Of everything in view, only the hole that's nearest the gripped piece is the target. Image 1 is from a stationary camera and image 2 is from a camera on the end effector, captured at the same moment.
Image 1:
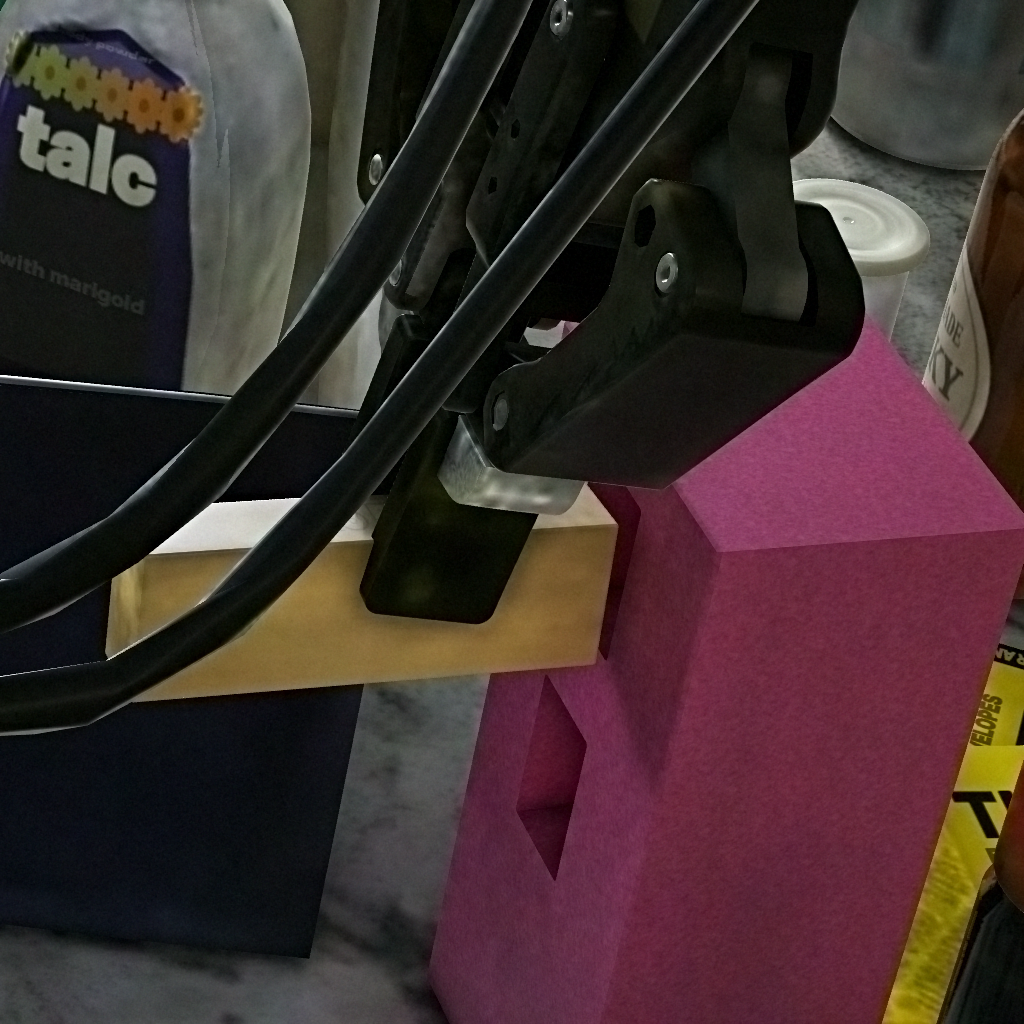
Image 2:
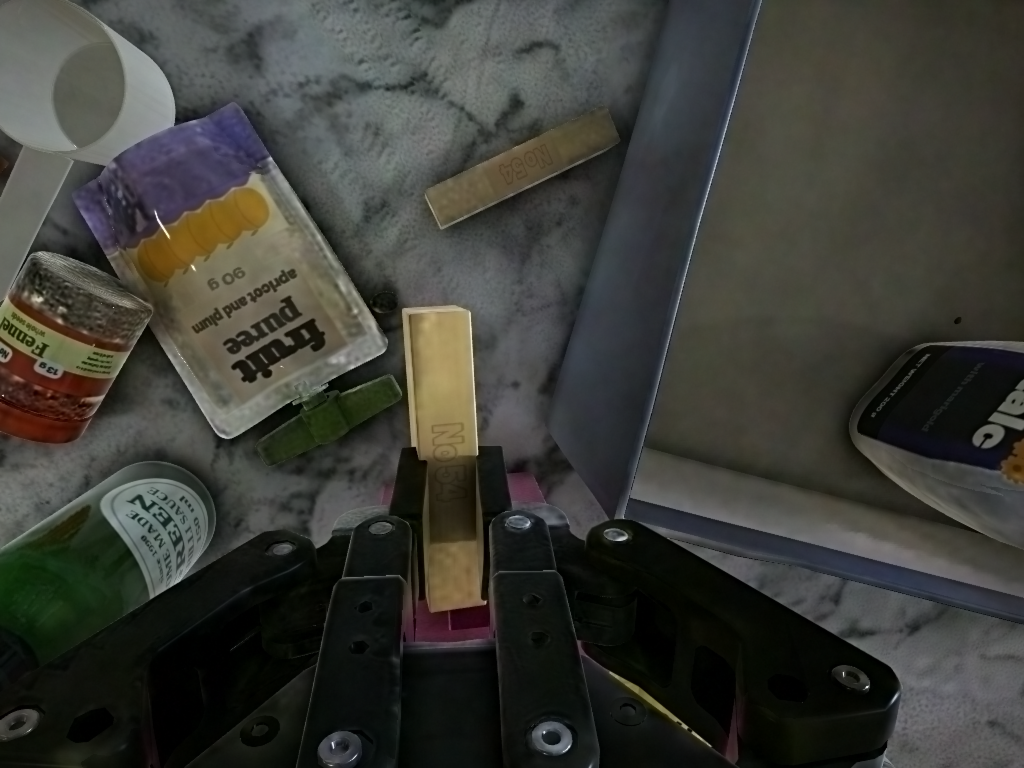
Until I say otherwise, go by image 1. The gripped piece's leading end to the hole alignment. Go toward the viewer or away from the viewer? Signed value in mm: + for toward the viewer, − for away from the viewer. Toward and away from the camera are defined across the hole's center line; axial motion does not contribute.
-7.9
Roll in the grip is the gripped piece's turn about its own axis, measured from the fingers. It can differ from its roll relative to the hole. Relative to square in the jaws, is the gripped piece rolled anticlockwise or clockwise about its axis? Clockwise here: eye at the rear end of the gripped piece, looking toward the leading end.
anticlockwise
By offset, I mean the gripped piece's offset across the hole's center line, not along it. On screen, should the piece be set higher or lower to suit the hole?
higher
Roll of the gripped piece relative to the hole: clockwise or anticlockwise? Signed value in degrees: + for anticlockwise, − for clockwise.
6
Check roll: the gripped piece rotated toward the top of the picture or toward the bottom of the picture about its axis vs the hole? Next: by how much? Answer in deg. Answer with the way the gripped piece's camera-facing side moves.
6° up
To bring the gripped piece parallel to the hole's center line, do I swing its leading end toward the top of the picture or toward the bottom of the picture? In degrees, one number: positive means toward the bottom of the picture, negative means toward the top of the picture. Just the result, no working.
0
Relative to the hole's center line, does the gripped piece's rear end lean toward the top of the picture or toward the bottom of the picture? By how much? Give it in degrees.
0°
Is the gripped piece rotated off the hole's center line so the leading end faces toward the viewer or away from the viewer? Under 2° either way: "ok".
ok
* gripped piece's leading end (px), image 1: (590, 572)
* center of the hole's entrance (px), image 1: (601, 552)
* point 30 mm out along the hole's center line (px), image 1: (425, 565)
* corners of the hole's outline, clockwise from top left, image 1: (596, 441), (641, 510), (606, 662), (563, 591)
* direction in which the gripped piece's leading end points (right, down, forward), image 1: [0.93, -0.06, 0.37]
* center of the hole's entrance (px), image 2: (482, 600)
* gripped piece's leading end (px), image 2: (451, 588)
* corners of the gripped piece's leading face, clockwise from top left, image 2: (420, 572), (471, 565), (486, 605), (429, 613)
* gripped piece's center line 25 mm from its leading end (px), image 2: (446, 499)
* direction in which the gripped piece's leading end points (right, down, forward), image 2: [0.04, 0.98, 0.17]
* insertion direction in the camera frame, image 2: [0.06, 0.98, 0.17]
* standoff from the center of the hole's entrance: 5.6 mm
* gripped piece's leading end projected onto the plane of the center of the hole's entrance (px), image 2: (453, 607)
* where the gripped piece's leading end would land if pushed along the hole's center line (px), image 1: (623, 570)
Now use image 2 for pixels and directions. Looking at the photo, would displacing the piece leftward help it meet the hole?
No
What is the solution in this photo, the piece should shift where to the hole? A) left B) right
B
